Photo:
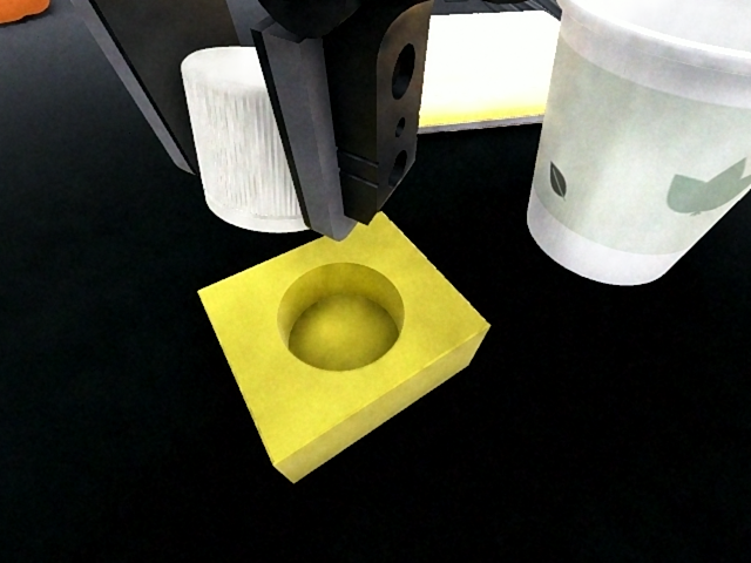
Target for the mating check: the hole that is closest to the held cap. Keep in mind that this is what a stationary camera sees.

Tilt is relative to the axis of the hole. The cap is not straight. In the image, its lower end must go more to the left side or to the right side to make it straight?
right
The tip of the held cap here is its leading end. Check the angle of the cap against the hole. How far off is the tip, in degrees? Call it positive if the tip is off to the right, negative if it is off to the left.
-10°
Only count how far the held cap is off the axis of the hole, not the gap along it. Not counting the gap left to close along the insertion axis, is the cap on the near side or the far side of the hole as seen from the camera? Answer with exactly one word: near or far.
far
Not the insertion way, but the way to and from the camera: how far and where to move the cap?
19.0 mm closer to the camera
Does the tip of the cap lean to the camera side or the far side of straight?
It leans to the camera side, by 9°.
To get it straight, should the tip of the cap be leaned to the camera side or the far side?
Lean it 9° to the far side.
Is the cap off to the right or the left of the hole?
It's off to the left.
